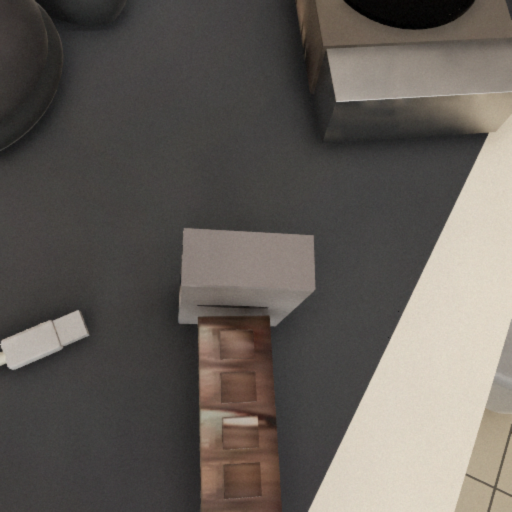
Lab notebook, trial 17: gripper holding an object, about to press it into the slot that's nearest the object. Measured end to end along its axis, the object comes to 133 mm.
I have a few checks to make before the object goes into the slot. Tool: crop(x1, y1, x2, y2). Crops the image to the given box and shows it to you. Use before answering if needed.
crop(130, 242, 400, 512)
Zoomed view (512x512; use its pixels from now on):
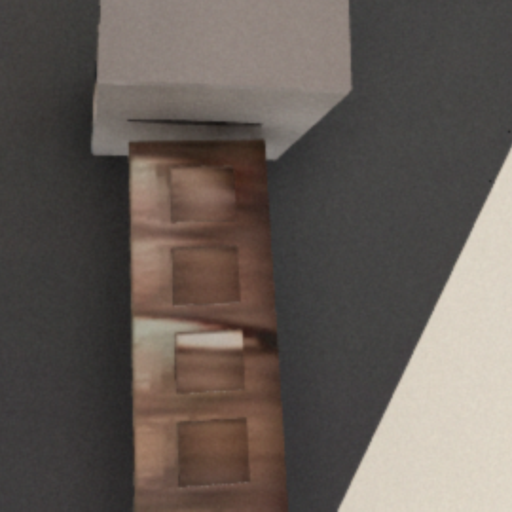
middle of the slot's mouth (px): (197, 122)
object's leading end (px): (197, 140)
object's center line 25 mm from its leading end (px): (202, 265)
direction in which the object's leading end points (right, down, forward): [-0.05, -0.94, 0.33]
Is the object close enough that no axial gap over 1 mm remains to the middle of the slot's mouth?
no
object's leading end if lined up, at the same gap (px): (197, 141)
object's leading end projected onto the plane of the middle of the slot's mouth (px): (197, 122)
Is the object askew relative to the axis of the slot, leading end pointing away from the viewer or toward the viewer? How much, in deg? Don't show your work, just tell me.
2 deg away
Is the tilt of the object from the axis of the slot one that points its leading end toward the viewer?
no
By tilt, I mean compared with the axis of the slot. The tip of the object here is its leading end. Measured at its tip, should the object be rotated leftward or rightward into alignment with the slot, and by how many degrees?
Rightward, 3°
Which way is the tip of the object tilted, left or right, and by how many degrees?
Left, 3 degrees
